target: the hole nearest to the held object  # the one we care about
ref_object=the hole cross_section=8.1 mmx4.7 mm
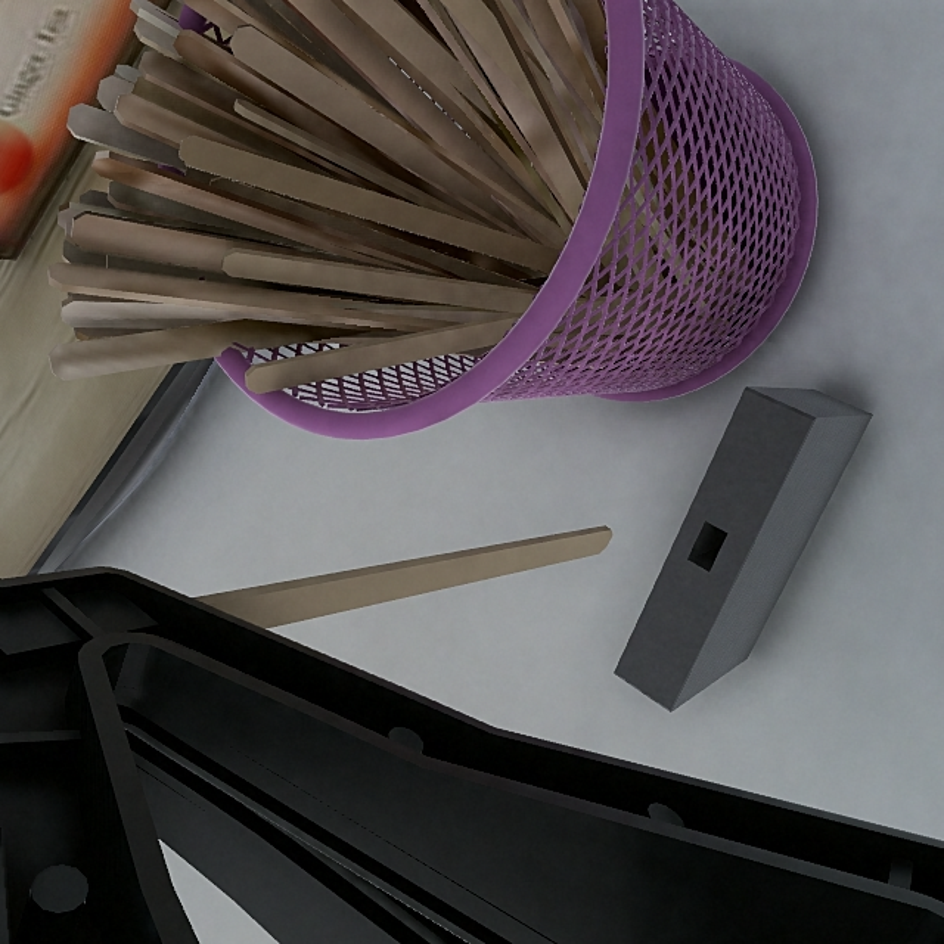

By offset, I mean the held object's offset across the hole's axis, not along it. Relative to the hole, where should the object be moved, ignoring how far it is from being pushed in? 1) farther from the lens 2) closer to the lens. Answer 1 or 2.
2
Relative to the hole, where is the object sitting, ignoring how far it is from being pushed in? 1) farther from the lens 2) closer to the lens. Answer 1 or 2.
1
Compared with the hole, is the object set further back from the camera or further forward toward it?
Further back
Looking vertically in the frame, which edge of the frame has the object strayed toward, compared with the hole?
The top edge
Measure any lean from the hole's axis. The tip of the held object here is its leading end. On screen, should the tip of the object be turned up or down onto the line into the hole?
up
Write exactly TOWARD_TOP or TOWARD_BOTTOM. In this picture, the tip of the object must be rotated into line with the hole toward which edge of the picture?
TOWARD_TOP
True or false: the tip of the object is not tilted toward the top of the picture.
True
